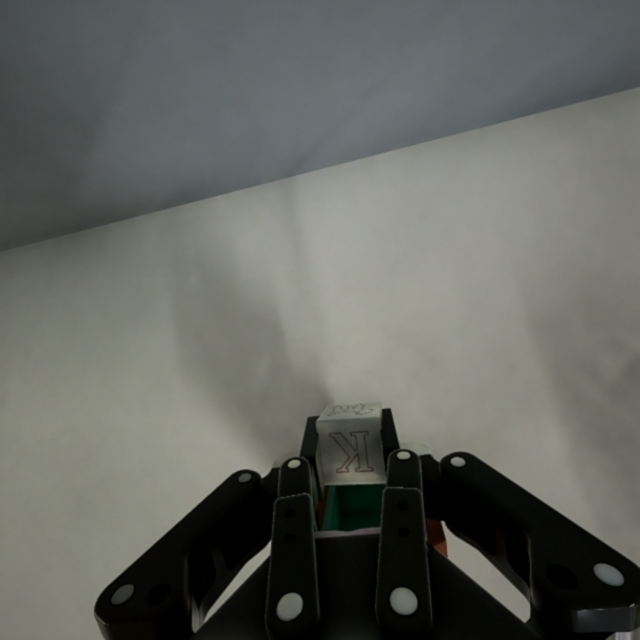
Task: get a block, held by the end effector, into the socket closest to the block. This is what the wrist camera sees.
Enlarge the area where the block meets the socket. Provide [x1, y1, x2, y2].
[290, 350, 500, 560]
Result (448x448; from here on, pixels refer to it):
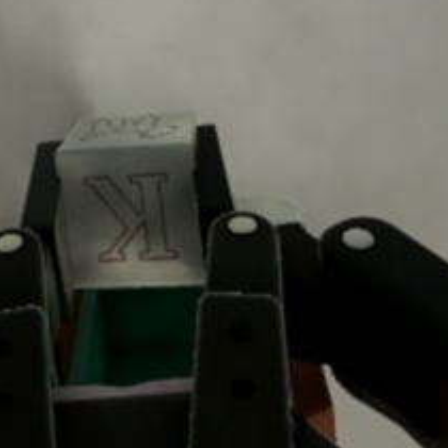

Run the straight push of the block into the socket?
No. Tilt the block's back end 12° towards the camera, pivoting on its leading end. Roll it 3° counterclockwise, as seen from its back end. Shift the block 0.6 mm right and 10.3 mm towards the camera. Then guide it straight in.

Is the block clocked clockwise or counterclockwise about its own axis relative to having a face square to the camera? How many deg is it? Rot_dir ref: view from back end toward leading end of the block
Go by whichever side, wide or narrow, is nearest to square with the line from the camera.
9° clockwise
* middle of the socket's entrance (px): (159, 333)
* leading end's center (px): (145, 257)
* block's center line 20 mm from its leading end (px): (135, 172)
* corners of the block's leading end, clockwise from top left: (93, 233), (212, 228), (210, 286), (70, 290)
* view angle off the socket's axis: 50°
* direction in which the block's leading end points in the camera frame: [0.13, 0.99, -0.02]

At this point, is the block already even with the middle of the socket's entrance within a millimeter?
no
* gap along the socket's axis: 12.0 mm
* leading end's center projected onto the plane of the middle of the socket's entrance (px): (152, 302)
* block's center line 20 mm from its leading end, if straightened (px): (135, 179)
